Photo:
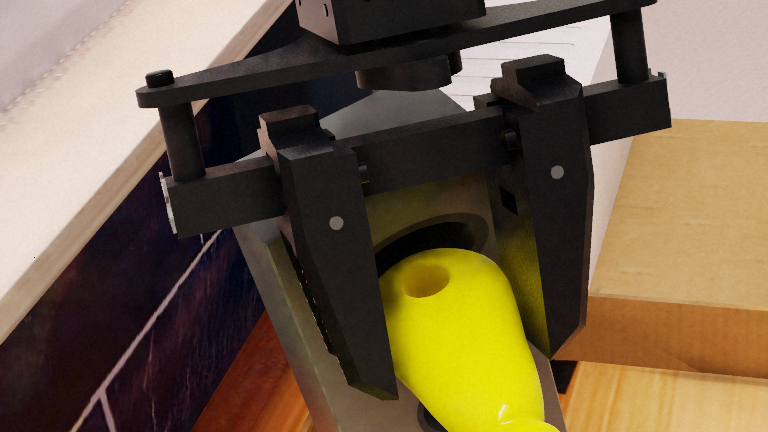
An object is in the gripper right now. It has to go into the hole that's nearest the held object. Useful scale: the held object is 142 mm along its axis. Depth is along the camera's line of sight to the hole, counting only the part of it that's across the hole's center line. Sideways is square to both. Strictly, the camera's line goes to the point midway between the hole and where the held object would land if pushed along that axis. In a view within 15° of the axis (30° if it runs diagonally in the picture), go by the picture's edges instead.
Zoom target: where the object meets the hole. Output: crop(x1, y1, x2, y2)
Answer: crop(260, 112, 580, 432)
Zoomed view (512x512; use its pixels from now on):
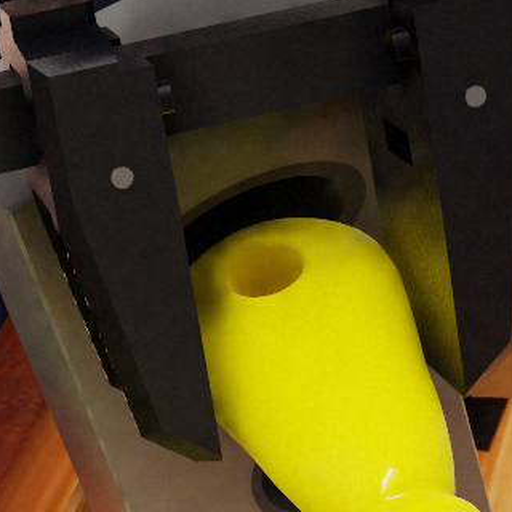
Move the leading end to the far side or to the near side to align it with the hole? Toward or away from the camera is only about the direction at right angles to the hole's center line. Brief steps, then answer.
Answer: Leading end at [243, 242], hole at [241, 247]
Gap along the axis ≈ 1.6 mm
Pushed straight in, it lands at [238, 237]
Its miss has a component of 8.8 px to the near side
Scale that way ≈ 5.59 px/mm
Offset = 8.8 / 5.59 = 1.6 mm
Answer: Far side
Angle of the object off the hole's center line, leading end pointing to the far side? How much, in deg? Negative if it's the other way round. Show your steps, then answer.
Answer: If it were straight, the object would be seen about 40° from end-on
It's seen about 48° from end-on
Its tail end leans 48 - 40 = 8° to the far side, so its leading end points to the near side
Answer: -8
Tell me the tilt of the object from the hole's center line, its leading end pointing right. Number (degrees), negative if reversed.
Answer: +11
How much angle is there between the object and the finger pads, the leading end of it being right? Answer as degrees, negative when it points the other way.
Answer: -4
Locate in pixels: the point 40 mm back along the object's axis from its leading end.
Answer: [360, 453]
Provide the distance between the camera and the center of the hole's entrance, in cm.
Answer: 29.4 cm
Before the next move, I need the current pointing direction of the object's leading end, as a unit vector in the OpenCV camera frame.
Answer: [-0.35, -0.63, 0.70]
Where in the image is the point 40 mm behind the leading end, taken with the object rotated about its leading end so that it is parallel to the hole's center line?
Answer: [389, 396]
